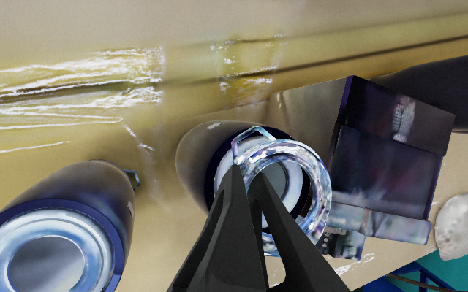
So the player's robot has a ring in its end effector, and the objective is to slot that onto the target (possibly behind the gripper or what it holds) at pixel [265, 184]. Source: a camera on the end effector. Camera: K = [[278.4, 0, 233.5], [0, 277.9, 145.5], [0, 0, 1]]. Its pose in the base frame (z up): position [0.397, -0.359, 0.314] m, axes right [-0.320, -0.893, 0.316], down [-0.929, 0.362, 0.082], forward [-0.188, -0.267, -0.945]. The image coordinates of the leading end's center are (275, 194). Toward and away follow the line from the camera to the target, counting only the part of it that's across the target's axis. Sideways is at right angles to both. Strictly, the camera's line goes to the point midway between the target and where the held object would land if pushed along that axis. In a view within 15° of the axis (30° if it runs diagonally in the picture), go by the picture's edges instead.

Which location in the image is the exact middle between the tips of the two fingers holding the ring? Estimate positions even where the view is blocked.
(243, 173)

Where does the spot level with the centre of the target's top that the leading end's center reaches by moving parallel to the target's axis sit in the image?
(269, 191)

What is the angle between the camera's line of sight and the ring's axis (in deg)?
30

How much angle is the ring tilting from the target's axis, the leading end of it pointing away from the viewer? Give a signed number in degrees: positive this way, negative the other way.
0

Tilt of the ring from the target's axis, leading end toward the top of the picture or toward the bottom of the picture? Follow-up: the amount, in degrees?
1° up

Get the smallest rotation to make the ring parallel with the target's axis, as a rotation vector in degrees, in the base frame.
[1, 1, 0]

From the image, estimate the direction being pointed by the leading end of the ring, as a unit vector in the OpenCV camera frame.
[-0.30, -0.10, 0.95]

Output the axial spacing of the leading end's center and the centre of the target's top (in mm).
8.1

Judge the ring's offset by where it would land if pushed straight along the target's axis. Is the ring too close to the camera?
No.

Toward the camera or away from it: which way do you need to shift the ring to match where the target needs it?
Toward

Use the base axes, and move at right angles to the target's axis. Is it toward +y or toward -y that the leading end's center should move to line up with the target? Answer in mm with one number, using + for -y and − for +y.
-1.5

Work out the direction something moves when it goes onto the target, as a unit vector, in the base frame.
[0.00, 0.00, -1.00]

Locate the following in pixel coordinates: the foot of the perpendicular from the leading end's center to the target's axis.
(270, 187)

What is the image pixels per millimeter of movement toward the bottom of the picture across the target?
1.6

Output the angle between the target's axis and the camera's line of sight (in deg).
28

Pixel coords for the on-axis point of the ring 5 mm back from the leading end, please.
(279, 196)

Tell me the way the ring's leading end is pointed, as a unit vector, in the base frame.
[0.01, -0.02, -1.00]
